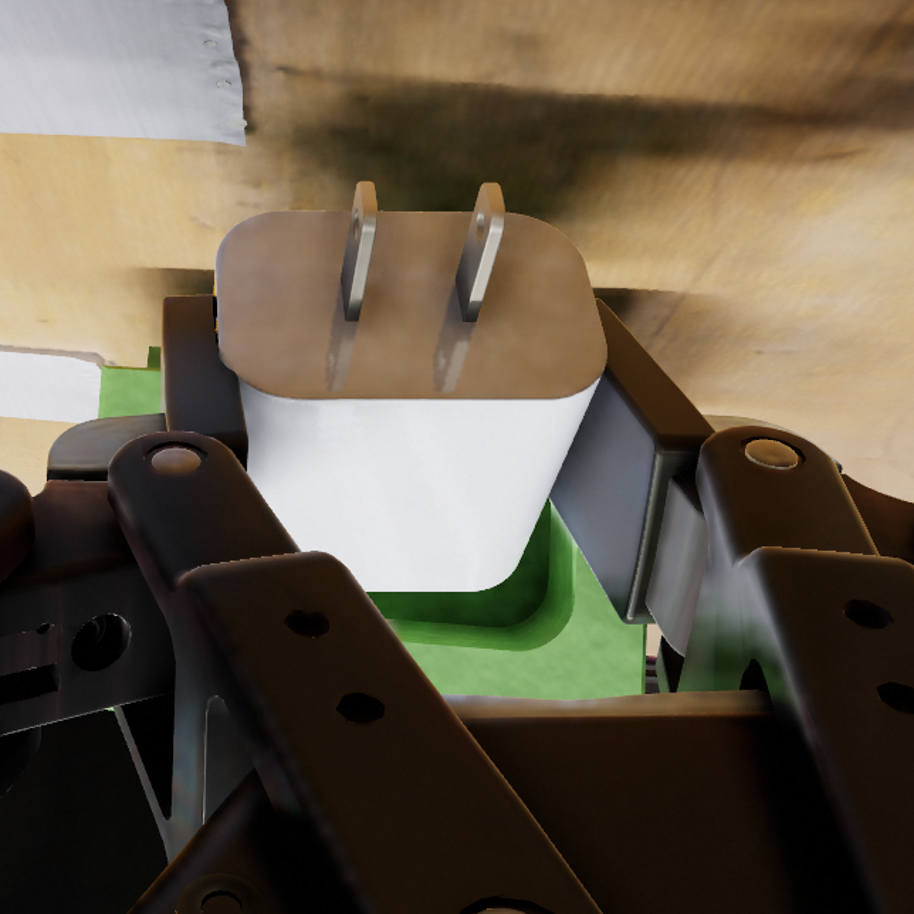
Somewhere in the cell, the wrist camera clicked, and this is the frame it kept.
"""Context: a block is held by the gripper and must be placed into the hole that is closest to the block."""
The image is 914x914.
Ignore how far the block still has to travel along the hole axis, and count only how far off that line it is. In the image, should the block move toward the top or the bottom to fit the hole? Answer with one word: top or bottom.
bottom

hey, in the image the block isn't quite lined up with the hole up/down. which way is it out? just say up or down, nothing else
up

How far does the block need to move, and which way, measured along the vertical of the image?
7.2 mm toward the bottom

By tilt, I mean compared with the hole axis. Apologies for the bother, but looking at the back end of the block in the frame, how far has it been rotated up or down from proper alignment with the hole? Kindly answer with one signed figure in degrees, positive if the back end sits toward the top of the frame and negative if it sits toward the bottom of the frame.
+33°

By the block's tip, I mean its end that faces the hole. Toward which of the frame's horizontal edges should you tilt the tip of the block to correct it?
Toward the top edge

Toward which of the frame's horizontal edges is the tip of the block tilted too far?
Toward the bottom edge

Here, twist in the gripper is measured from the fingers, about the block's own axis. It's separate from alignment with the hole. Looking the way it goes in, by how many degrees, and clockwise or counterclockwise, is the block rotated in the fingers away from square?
It's rotated 2° clockwise away from square.

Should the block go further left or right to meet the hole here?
right

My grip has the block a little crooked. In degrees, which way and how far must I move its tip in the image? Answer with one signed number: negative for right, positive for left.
-8°

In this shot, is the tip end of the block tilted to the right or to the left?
It's tilted to the left.

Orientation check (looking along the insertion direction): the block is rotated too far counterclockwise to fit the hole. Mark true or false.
True

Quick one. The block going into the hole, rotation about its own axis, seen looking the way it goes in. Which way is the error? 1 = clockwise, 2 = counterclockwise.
2
